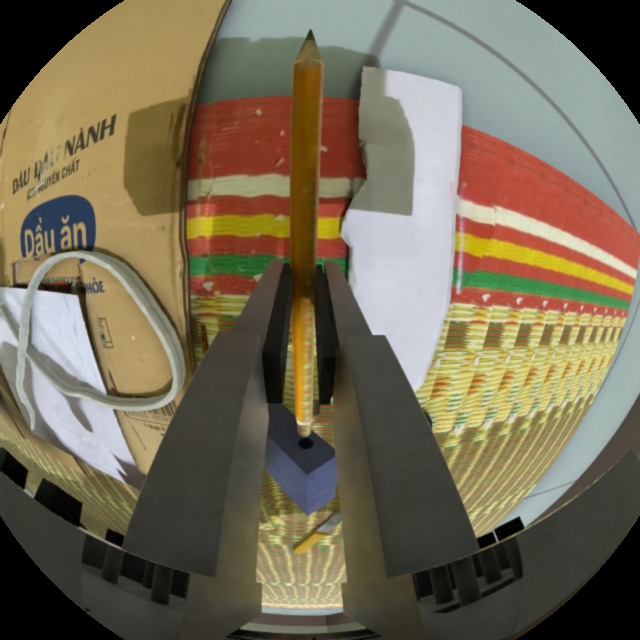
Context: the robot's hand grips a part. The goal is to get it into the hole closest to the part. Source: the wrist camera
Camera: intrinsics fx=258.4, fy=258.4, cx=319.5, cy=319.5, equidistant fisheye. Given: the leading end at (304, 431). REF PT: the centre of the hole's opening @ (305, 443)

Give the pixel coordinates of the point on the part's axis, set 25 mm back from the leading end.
(303, 402)
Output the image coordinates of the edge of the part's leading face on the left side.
(297, 431)
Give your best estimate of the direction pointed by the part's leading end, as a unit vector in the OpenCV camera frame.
[-0.04, 0.83, 0.55]
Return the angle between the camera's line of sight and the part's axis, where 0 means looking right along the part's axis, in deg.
32
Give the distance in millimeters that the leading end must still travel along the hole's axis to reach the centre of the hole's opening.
12 mm
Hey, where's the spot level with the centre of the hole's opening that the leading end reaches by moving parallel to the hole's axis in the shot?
(304, 446)
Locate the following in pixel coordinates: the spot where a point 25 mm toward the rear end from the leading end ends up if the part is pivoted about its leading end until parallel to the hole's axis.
(303, 394)
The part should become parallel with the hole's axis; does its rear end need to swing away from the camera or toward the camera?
Away
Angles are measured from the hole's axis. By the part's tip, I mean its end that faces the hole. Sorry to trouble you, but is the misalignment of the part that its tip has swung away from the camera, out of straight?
Yes
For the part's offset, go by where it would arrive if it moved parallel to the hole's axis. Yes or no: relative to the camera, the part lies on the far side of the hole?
No
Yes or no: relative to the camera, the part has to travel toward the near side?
No
